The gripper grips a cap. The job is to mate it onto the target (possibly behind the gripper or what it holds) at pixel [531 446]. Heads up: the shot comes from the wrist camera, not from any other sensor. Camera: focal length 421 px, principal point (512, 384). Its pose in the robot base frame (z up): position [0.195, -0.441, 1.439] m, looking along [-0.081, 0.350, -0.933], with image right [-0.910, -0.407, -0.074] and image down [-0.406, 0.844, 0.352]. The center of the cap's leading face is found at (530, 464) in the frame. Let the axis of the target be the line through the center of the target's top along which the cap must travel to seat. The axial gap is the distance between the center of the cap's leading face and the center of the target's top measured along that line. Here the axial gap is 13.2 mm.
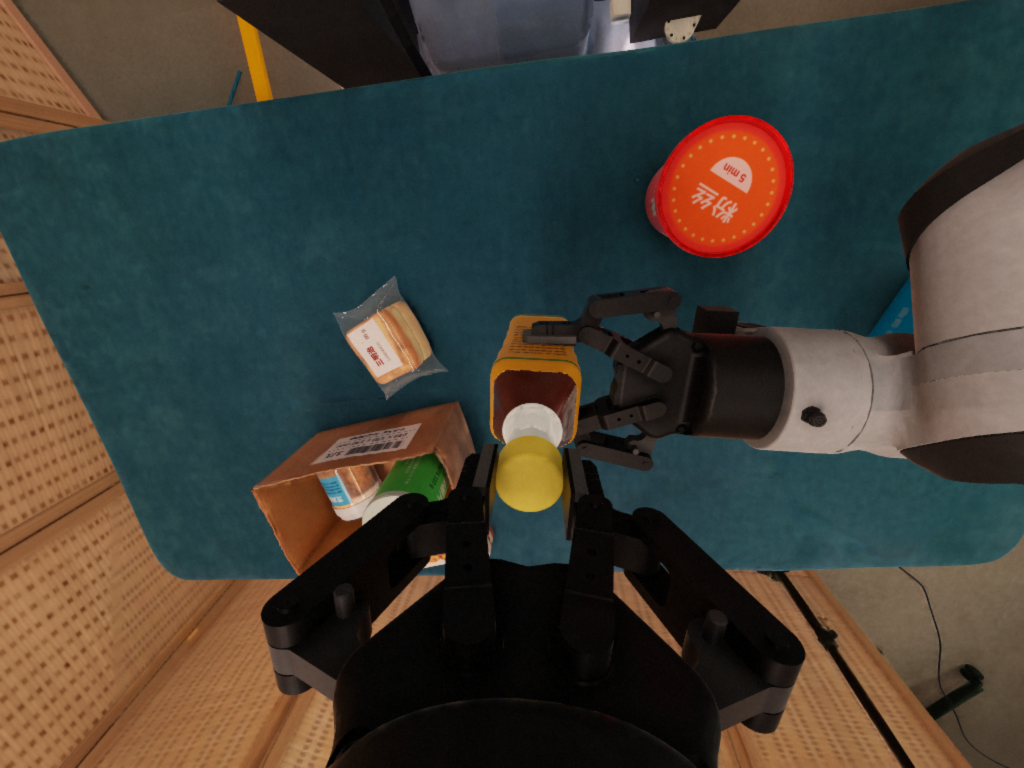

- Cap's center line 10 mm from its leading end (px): (529, 475)
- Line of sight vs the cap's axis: 32 degrees
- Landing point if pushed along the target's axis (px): (531, 450)
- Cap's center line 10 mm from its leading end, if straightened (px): (529, 475)
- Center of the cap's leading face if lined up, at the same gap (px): (530, 460)
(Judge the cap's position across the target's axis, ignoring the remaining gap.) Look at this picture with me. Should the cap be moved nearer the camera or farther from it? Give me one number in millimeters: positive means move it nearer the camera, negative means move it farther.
+2.0 mm
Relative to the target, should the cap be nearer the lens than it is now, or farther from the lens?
Nearer
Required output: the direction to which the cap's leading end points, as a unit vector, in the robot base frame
[0.00, 0.00, -1.00]
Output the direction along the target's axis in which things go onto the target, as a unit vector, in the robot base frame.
[0.00, 0.00, -1.00]
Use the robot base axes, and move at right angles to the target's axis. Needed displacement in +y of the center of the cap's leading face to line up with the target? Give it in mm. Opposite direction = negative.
-1.9
